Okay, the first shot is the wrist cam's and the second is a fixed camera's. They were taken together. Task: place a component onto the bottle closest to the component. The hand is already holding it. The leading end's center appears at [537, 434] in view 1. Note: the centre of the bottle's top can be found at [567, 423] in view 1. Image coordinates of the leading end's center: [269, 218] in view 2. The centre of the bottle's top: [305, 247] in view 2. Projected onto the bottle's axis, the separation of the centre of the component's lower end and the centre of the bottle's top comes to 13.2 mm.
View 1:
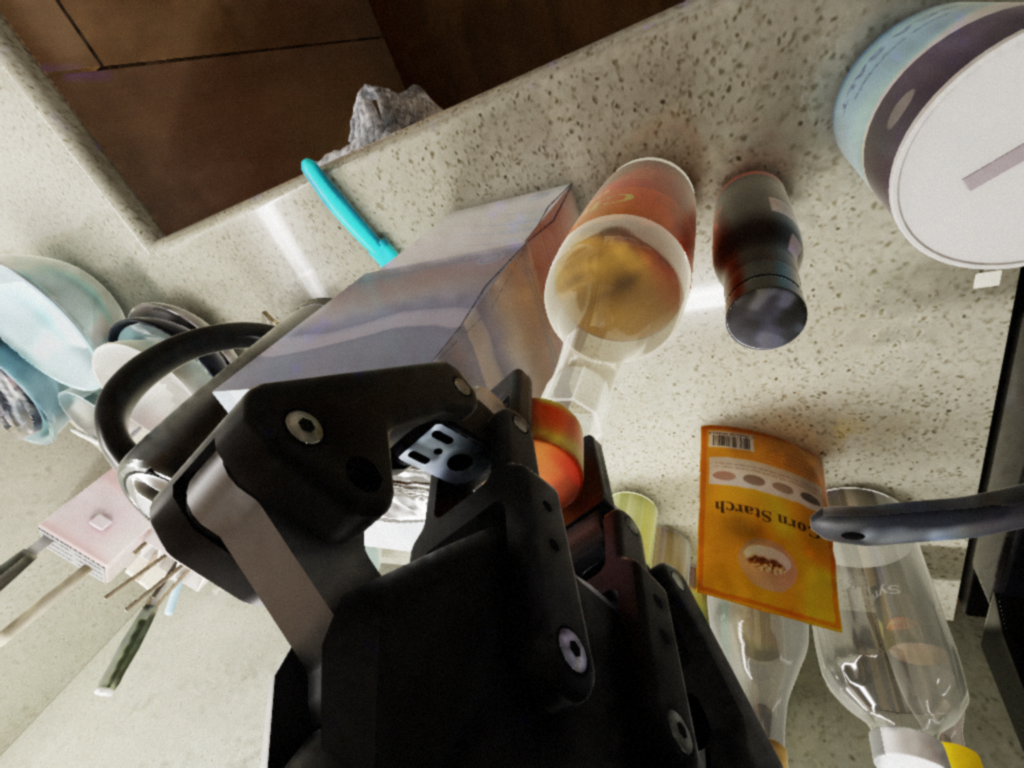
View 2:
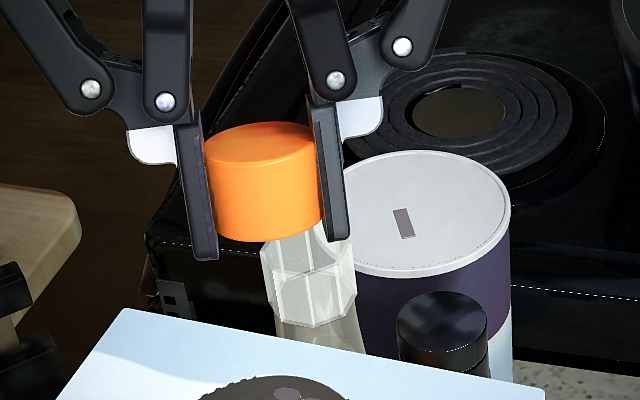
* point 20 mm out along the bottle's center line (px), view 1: [553, 463]
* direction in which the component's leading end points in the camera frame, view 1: [0.15, -0.50, 0.85]
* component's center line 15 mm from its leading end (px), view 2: [262, 167]
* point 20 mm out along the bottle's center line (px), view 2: [296, 189]
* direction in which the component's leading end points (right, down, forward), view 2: [0.11, 0.91, 0.39]
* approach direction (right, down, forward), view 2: [0.11, 0.80, 0.59]
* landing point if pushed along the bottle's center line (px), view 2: [275, 256]
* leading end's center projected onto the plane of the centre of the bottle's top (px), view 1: [548, 410]
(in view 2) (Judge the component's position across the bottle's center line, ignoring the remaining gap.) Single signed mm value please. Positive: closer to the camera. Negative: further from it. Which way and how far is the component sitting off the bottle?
2
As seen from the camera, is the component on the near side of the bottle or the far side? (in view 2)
near
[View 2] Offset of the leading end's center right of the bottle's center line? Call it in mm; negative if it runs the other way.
-9
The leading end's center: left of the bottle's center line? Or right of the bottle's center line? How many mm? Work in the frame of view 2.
9 mm left
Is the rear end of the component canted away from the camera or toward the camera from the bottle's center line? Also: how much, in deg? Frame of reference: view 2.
13° away
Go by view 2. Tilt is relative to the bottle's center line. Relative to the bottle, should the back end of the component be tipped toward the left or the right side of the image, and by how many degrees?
Toward the left side, 2 degrees
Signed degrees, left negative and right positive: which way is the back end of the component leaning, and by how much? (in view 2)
+2°
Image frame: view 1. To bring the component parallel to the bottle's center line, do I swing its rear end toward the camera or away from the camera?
away
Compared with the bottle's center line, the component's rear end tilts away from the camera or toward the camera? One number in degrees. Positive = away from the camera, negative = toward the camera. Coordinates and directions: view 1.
-11
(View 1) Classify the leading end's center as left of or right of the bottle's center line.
left
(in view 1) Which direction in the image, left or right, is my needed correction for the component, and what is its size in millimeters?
Right, 8 mm
